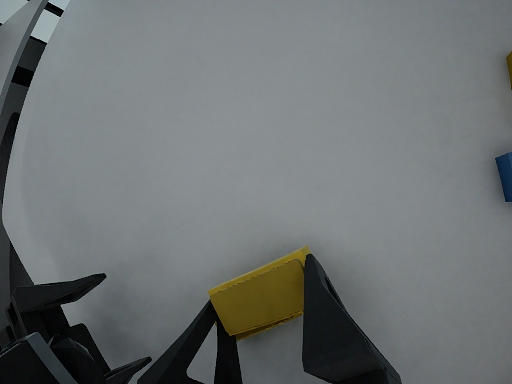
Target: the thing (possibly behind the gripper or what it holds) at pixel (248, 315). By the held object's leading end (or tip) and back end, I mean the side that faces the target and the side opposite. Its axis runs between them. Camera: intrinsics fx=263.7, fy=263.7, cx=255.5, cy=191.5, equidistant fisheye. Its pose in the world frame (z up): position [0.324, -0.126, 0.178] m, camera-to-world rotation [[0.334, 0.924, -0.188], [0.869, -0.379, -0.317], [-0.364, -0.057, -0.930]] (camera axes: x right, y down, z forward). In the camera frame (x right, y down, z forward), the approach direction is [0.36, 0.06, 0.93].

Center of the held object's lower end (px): (272, 288)
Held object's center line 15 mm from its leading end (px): (264, 296)
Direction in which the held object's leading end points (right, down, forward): [0.36, 0.05, 0.93]
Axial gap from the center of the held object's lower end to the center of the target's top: 2.4 mm
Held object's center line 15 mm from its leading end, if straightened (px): (264, 295)
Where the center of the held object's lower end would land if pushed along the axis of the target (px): (273, 287)
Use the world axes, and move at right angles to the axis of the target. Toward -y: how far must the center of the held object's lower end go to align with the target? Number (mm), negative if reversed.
+24.0
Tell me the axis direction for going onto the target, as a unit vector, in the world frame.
[0.00, 0.00, -1.00]
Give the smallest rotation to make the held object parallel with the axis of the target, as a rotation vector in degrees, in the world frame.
[0, -1, 0]
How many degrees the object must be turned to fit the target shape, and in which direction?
4° counterclockwise
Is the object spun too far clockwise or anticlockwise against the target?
clockwise
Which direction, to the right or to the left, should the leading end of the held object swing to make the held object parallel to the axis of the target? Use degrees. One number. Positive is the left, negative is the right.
0
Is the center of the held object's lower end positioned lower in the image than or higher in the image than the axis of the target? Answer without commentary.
Higher
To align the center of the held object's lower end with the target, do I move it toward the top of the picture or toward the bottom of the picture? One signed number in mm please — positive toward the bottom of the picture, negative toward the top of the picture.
+22.1
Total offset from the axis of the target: 28.0 mm
